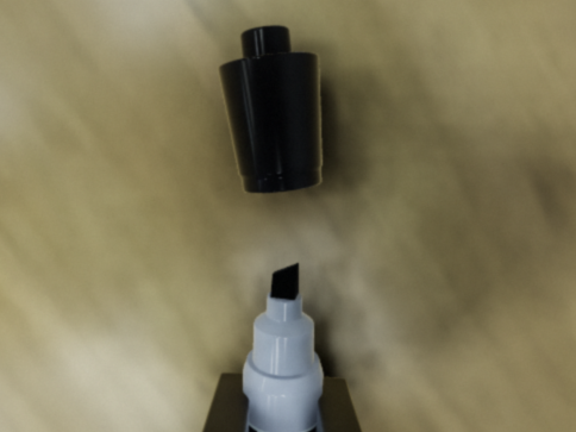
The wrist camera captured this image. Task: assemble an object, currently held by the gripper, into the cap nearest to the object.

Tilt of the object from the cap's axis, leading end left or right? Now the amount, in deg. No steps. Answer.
7.7° right
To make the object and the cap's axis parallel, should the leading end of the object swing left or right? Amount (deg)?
7.7° left
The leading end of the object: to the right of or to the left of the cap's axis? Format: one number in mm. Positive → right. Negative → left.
0
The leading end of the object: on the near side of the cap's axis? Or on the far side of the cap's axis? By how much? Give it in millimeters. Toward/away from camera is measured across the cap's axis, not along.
3 mm to the near side
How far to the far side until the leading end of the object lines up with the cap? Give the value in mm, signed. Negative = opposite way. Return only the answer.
3
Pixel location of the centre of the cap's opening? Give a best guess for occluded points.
(282, 186)
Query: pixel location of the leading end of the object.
(290, 263)
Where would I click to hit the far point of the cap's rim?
(281, 182)
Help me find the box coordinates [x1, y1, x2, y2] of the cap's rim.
[249, 180, 315, 192]
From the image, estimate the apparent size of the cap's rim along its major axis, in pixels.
67
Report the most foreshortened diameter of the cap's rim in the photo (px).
9
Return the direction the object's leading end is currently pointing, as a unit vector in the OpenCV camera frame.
[0.02, -0.97, -0.25]
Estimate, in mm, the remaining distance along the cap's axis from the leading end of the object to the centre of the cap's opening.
14 mm
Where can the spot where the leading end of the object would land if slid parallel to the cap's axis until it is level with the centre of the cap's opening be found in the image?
(281, 188)
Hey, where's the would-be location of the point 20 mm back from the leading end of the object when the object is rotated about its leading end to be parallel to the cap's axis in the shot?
(301, 357)
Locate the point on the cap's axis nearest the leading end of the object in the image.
(290, 258)
